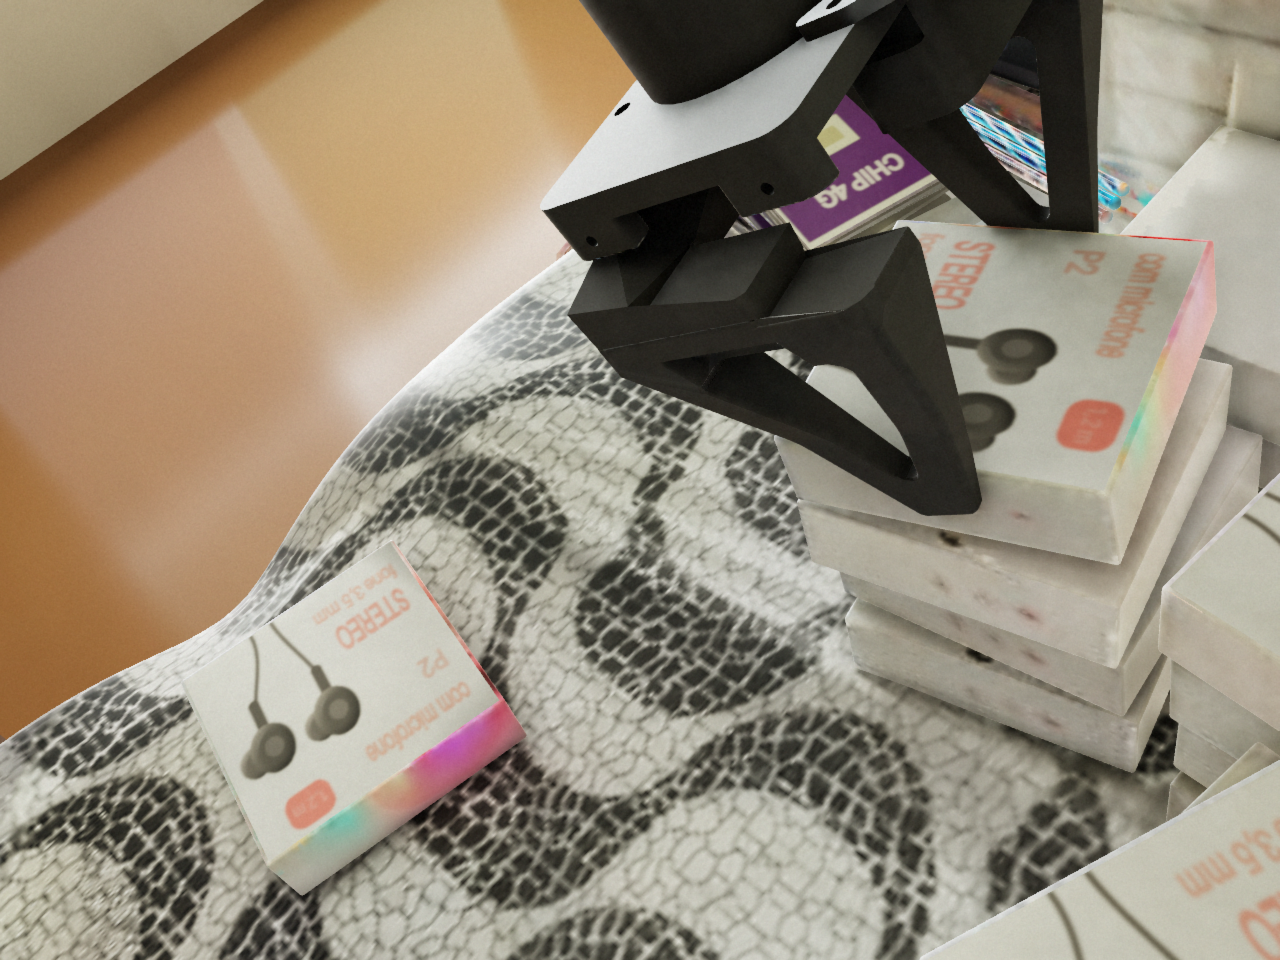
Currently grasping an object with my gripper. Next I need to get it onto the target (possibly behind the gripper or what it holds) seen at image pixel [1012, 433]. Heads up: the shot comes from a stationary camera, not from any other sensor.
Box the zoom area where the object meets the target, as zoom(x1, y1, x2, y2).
zoom(580, 110, 1280, 810)
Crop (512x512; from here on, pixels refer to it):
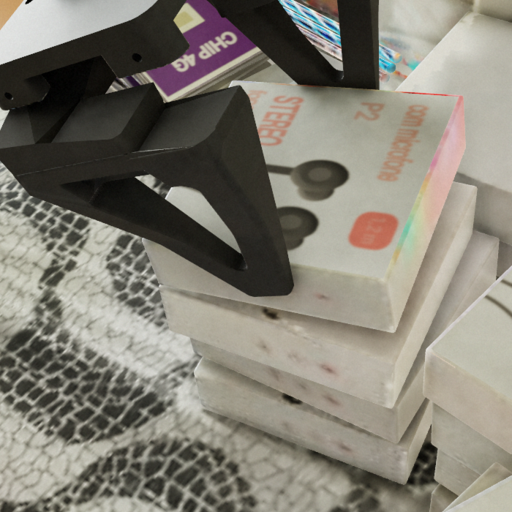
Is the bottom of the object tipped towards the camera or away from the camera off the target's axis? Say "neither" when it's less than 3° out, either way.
neither
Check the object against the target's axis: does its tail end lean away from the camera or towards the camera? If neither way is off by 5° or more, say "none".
none
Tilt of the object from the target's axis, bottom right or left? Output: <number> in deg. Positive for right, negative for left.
6
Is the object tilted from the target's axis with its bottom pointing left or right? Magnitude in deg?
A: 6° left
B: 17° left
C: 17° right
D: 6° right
D
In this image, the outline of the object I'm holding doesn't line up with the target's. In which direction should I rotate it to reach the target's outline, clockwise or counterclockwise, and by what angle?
Clockwise, 3°.
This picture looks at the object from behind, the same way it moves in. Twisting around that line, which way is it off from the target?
Counterclockwise.
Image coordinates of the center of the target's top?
(316,236)
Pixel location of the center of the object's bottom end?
(310,218)
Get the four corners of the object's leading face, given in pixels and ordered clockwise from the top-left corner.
(245,127), (467,147), (395,334), (158,287)
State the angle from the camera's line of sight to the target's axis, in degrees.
42°
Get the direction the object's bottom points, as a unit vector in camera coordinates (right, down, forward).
[0.34, 0.64, 0.69]
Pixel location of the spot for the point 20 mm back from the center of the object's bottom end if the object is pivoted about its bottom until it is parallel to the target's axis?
(307,173)
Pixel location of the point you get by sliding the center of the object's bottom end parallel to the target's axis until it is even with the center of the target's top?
(312,237)
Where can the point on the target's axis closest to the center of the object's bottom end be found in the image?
(314,217)
